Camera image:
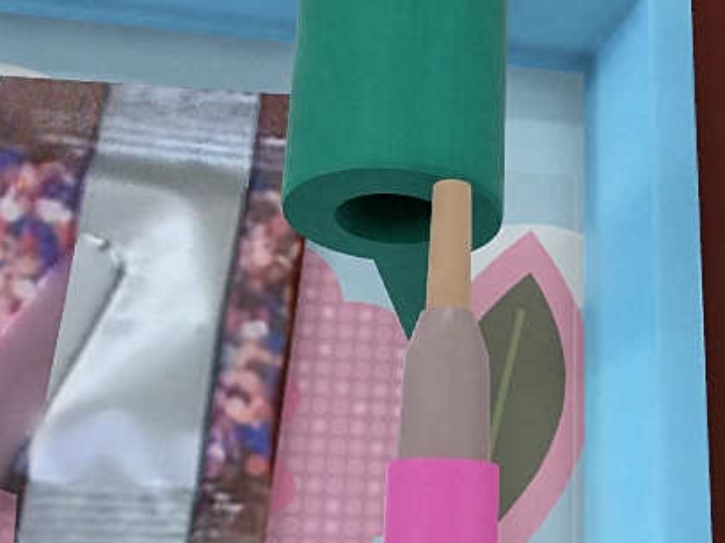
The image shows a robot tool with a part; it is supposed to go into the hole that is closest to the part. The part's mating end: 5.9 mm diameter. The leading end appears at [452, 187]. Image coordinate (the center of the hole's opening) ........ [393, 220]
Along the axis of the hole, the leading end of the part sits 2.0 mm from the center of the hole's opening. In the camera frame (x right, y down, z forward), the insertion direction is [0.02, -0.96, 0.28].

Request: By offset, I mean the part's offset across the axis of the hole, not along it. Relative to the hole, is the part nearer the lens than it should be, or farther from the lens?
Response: Nearer
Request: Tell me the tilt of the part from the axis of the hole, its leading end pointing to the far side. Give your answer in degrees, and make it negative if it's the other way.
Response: -3
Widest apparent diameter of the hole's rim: 119 px
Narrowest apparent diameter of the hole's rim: 50 px
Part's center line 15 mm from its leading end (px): [445, 403]
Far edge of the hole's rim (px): [393, 243]
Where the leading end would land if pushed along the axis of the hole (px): [453, 161]
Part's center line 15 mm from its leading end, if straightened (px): [444, 400]
